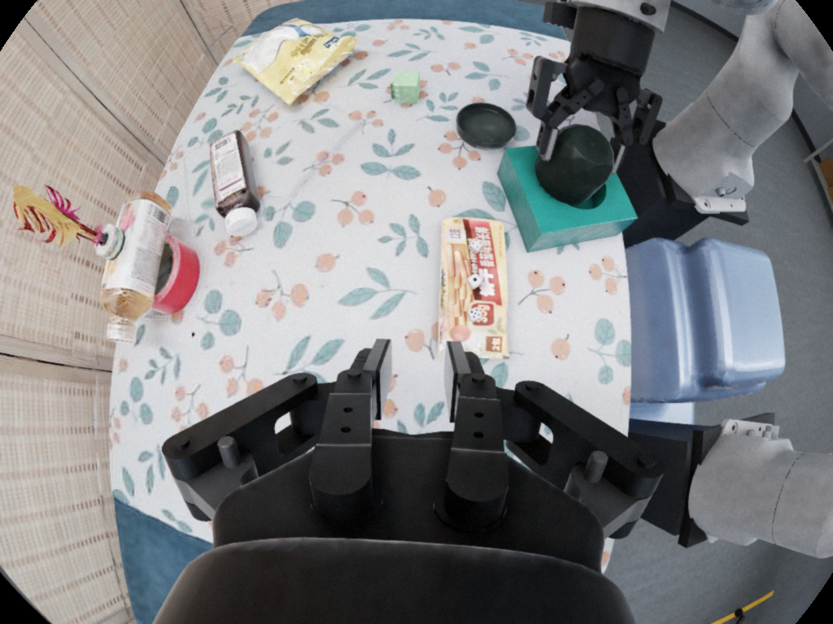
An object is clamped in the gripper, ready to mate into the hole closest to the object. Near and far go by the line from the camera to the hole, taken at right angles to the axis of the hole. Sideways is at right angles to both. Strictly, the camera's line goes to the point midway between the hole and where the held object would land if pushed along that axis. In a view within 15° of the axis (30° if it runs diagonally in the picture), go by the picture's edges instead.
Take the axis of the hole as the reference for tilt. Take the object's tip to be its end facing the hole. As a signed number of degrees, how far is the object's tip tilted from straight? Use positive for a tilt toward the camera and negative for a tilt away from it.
-3°
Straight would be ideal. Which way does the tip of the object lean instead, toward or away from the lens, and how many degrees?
Away from the lens, 3°
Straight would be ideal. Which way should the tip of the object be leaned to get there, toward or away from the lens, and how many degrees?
Toward the lens, 3°
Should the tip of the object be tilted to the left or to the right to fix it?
The tip should be tilted to the right.
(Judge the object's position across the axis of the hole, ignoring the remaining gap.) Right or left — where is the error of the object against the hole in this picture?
Left
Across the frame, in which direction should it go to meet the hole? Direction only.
right
